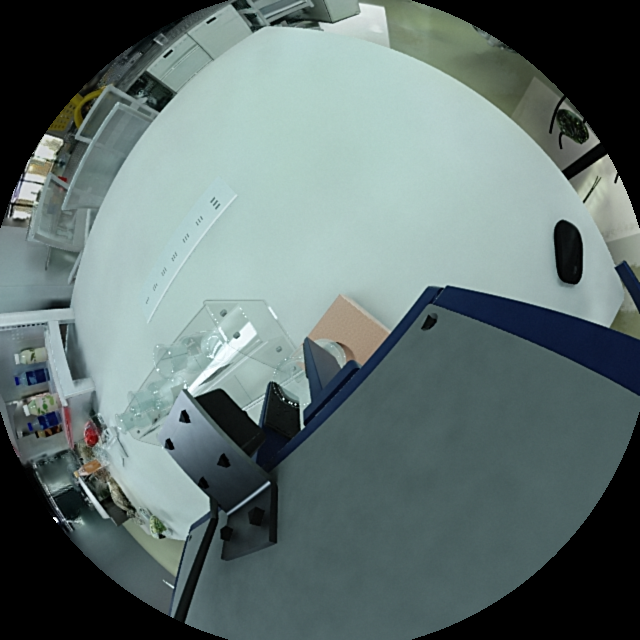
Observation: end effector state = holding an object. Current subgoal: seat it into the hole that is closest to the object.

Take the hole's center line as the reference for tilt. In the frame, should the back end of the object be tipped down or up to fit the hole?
down

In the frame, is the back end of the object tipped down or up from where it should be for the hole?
up

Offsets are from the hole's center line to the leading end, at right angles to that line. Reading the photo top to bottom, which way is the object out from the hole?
Toward the top

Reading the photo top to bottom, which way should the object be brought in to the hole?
Toward the bottom

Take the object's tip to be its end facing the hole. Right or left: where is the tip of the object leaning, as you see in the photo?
left

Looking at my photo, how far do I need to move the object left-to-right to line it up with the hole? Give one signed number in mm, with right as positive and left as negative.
+6.8 mm
